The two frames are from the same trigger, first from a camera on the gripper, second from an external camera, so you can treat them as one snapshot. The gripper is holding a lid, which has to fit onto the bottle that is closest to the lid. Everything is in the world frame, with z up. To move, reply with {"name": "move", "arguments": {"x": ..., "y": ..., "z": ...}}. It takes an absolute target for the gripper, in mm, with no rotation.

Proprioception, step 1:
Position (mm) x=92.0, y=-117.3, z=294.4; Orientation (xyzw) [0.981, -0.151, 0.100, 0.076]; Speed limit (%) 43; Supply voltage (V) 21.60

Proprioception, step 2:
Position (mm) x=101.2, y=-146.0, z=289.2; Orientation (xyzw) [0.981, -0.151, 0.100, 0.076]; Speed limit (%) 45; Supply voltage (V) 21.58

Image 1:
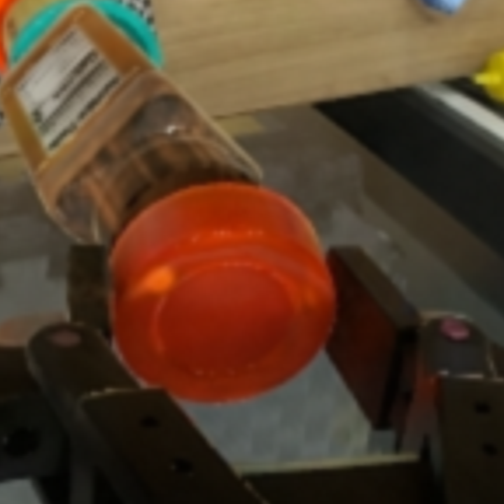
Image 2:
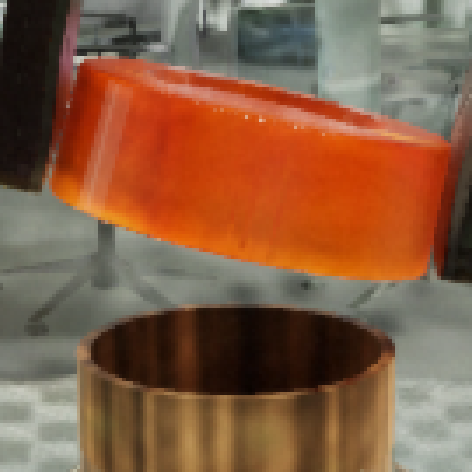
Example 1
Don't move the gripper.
{"name": "move", "arguments": {"x": 101.2, "y": -146.0, "z": 289.2}}

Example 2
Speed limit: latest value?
45%
